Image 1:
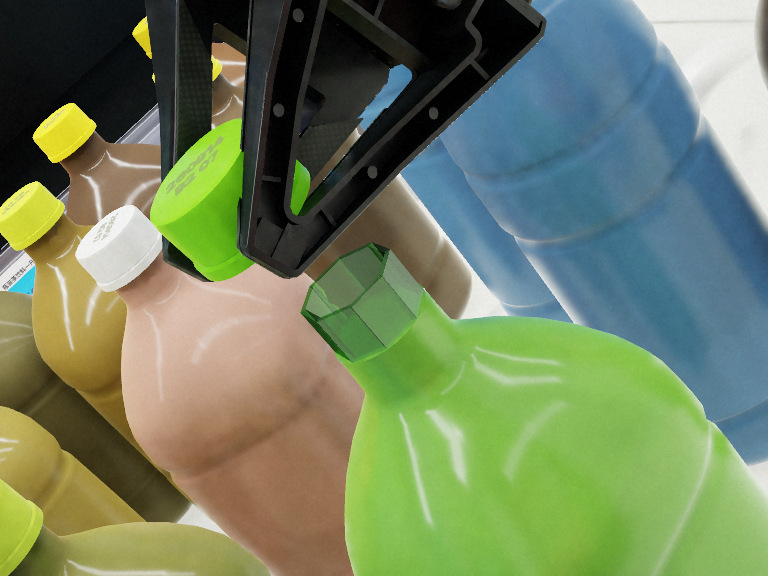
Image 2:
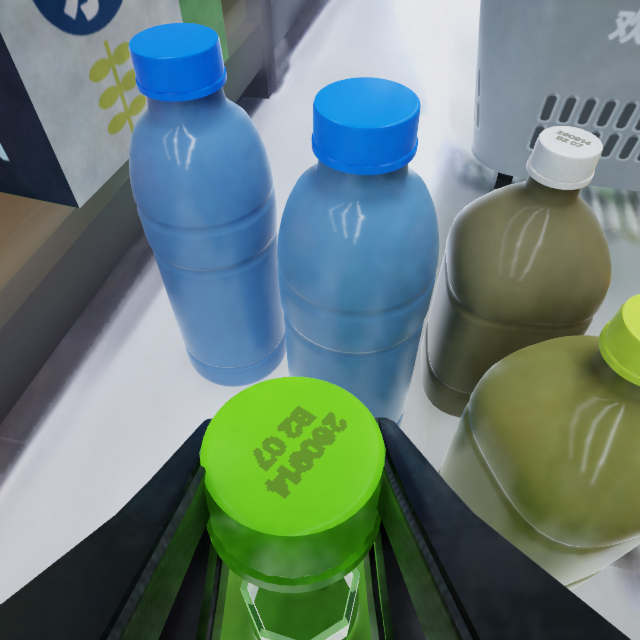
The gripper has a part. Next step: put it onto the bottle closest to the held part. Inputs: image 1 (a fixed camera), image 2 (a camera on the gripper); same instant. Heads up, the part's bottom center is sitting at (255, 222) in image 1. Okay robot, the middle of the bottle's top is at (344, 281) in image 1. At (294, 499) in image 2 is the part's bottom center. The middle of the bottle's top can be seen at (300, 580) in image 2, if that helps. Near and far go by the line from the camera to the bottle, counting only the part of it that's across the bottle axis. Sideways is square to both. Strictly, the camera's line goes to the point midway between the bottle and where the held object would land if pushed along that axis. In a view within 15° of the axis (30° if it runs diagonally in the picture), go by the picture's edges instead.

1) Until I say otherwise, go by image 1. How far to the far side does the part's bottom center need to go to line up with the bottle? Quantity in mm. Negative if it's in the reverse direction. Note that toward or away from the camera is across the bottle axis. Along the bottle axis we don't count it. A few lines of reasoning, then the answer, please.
Image 1: bottom at (255, 222), bottle at (344, 281)
Image 2: bottom at (294, 499), bottle at (300, 580)
Let g be the gap along the axis, d the offset away from image 1's camera, and s the offset to the right in image 1
s ≈ -6.6 mm
In image 1 it looks 22.5 mm out along the axis: 0.9 g + 0.43 d + 0.01 s = 22.5
In image 2 it looks 1.1 mm across the axis (right is positive): 0.8 d - 0.6 s = 1.1
Solving: g = 26.8 mm, d = -3.6 mm
Answer: 3.6
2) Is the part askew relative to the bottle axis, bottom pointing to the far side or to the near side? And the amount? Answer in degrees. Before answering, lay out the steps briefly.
If it were straight, the part would be seen about 70° from end-on
It's seen about 68° from end-on
Its upper end leans 70 - 68 = 2° to the near side, so its bottom points to the far side
Answer: 2° to the far side
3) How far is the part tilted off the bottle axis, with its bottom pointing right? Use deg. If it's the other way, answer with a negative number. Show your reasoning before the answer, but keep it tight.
Bottom at (255, 222)
10 mm back along its center line: (223, 193)
If it were straight, that would be at (227, 189)
The difference has a component of 5.5 px left
At about 4.63 px/mm, that's 5.5 / 4.63 = 1.2 mm
Its upper end leans asin(1.2 / 10) = 7° that way, so its bottom points right
Answer: 7
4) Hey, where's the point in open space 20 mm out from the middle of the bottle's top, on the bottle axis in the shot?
(292, 219)
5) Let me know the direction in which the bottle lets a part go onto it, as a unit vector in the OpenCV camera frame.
[0.57, 0.69, 0.45]
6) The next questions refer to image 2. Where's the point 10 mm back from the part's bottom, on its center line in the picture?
(293, 470)
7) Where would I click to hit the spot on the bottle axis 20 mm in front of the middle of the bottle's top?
(296, 553)
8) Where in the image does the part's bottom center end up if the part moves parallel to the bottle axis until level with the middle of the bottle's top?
(299, 544)
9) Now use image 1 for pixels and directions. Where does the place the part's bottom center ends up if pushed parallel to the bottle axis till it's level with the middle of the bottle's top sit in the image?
(327, 304)
